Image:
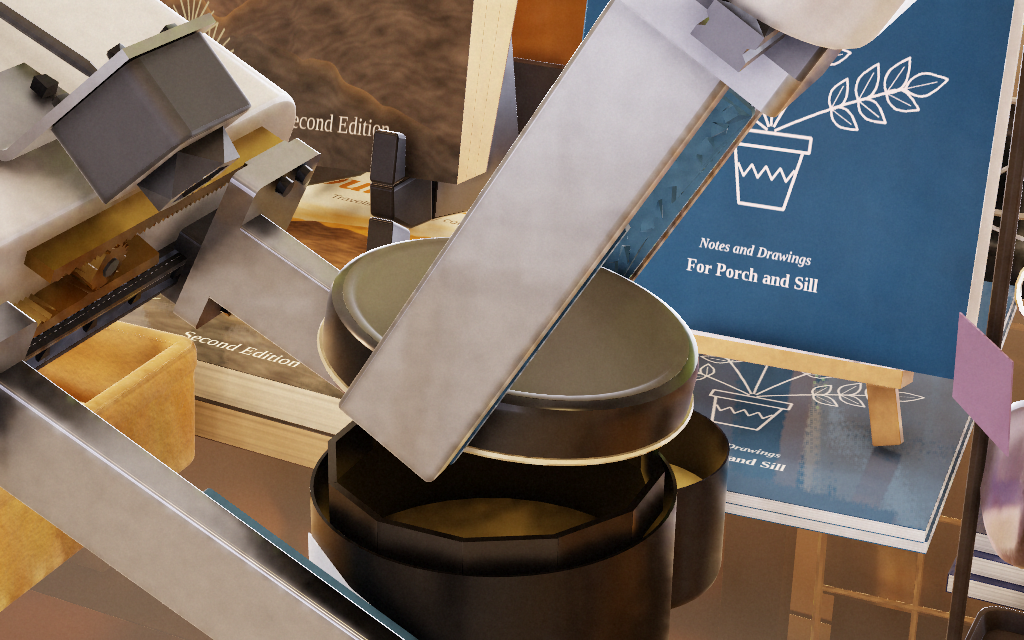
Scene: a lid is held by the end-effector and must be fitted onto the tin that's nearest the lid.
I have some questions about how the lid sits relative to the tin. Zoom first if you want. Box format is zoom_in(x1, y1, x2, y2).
zoom_in(190, 50, 780, 640)
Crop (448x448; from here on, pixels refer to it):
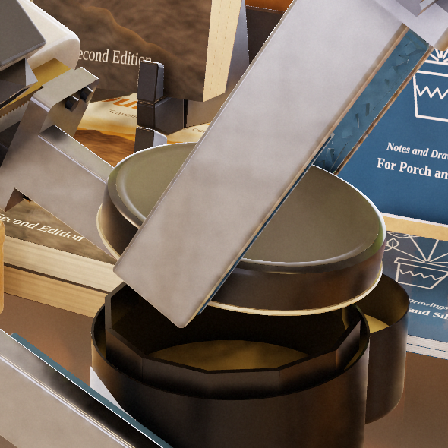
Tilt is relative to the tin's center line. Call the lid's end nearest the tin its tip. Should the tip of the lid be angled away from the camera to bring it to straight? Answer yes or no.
no
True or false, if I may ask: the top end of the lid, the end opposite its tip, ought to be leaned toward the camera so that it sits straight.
False
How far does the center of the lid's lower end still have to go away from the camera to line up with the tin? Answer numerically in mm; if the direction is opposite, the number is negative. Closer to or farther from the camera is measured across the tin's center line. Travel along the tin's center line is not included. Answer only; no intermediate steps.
-11.0
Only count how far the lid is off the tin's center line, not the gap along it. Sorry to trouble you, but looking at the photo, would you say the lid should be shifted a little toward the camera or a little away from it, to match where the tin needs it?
toward
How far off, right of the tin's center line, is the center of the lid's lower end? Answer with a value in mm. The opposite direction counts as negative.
2.1
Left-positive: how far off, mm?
-2.1 mm
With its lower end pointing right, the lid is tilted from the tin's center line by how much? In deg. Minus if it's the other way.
-9
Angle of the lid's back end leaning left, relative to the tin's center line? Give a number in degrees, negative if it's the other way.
-9
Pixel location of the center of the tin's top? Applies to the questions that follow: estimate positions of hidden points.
(230,307)
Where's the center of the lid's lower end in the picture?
(240,239)
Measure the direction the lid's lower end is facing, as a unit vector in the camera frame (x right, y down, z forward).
[-0.18, 0.89, 0.43]
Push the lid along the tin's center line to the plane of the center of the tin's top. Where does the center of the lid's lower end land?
(239,285)
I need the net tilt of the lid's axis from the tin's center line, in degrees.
10°
